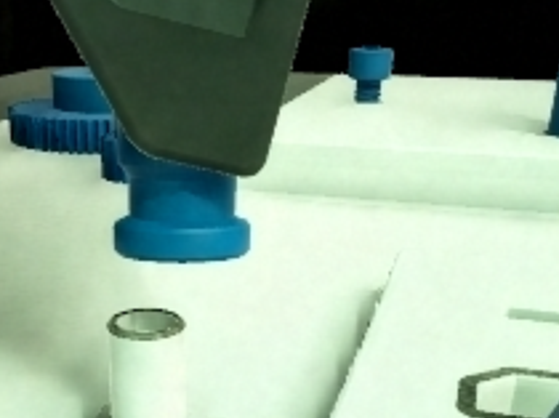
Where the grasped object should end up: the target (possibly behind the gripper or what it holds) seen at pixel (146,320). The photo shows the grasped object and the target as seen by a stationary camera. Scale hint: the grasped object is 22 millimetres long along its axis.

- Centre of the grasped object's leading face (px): (181, 253)
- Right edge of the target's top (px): (185, 320)
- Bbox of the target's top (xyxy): [106, 307, 185, 335]
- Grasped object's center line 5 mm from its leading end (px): (182, 204)
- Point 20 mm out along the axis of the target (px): (141, 123)
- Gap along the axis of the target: 6.6 mm
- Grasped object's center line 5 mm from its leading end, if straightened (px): (181, 205)
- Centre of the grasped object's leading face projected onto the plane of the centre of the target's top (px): (182, 313)
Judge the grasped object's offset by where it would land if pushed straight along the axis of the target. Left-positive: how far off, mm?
-3.9 mm
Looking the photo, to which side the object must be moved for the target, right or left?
Left
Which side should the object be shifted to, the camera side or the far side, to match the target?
The camera side, 2.2 mm.
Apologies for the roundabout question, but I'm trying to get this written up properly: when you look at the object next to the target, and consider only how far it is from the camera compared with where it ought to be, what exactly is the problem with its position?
It's too far from the camera
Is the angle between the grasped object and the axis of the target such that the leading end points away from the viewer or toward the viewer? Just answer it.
Toward
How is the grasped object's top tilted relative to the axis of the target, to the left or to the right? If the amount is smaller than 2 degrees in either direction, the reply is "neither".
neither
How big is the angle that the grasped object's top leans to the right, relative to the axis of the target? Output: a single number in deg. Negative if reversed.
1
